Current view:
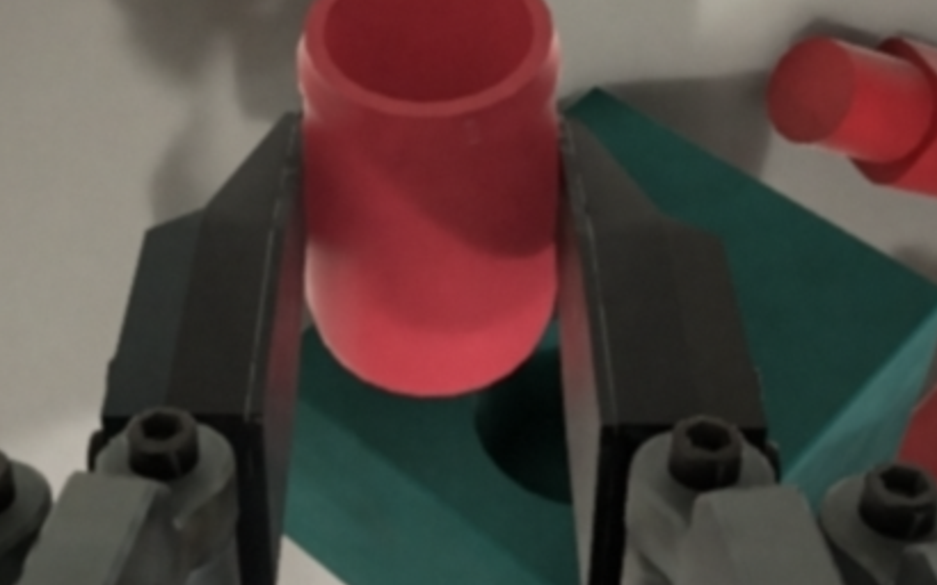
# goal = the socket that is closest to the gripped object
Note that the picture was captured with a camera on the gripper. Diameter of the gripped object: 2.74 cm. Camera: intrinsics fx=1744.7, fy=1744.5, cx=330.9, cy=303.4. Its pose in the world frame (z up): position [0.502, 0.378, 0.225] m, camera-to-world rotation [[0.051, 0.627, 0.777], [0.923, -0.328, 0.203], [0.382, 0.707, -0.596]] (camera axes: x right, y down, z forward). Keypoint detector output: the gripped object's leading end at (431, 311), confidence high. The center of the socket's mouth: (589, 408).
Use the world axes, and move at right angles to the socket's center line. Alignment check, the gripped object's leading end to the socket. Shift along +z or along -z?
+z
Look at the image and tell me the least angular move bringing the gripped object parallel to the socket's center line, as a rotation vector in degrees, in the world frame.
[0, 1, 0]
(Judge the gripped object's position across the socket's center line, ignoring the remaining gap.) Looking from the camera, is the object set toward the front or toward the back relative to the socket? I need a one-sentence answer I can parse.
It is set toward the front.
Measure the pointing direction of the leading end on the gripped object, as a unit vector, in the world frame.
[1.00, 0.00, 0.01]
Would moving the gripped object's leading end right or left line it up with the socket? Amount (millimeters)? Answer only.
right, 19.0 mm
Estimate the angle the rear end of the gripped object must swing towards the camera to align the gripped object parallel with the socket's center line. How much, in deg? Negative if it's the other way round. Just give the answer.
1
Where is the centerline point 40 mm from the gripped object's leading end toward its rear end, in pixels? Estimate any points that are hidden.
(428, 45)
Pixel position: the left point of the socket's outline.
(471, 402)
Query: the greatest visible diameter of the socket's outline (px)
237 px
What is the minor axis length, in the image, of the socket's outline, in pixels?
190 px
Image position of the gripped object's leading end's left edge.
(317, 305)
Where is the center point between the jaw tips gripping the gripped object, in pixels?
(431, 136)
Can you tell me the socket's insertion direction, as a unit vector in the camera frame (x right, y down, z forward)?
[0.05, 0.63, 0.78]
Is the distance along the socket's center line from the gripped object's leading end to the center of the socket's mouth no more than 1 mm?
no
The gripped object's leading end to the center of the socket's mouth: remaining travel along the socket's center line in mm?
21.7 mm
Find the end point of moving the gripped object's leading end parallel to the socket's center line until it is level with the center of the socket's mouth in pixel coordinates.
(432, 421)
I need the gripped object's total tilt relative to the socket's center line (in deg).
1°
